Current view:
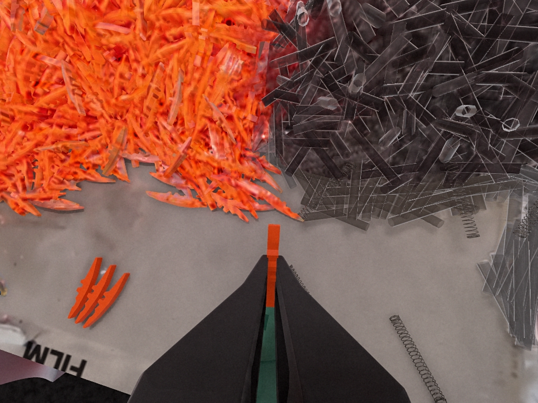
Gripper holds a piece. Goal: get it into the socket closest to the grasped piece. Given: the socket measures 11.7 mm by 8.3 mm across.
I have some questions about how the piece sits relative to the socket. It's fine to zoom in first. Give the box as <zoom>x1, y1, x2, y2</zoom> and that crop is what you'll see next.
<zoom>210, 220, 350, 360</zoom>
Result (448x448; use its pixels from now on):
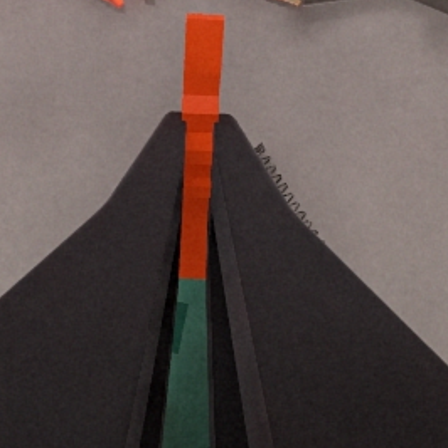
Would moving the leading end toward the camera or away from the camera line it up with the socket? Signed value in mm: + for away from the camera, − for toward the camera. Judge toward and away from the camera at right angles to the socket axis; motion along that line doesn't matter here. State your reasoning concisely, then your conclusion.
Leading end at (191, 274), socket at (160, 322)
Gap along the axis ≈ 14.3 mm
Pushed straight in, it lands at (179, 343)
Its miss has a component of 17.0 px toward the camera
Scale that way ≈ 4.51 px/mm
Offset = 17.0 / 4.51 = 3.8 mm
So: 3.8
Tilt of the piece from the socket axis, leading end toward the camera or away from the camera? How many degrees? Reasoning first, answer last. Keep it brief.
Leading end at (191, 274)
30 mm back along its center line: (199, 124)
If it were straight, that would be at (217, 113)
The difference has a component of 11.6 px toward the camera
At about 3.22 px/mm, that's 11.6 / 3.22 = 3.6 mm
Its back end leans asin(3.6 / 30) = 7° that way, so its leading end points away from the camera
So: away, 7°
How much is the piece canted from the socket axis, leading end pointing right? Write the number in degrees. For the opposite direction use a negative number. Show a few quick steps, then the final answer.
Leading end at (191, 274)
30 mm back along its center line: (199, 124)
If it were straight, that would be at (217, 113)
The difference has a component of 16.4 px left
At about 6.55 px/mm, that's 16.4 / 6.55 = 2.5 mm
Its back end leans asin(2.5 / 30) = 5° that way, so its leading end points right
So: 5
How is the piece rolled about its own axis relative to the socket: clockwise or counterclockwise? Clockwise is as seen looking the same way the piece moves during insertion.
counterclockwise
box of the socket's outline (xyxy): [130, 293, 188, 354]
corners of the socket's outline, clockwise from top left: (144, 293), (188, 303), (178, 354), (130, 342)
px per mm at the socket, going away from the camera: 4.4
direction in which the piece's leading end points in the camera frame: [-0.04, 0.93, 0.37]
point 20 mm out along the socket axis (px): (175, 226)
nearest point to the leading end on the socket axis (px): (171, 254)
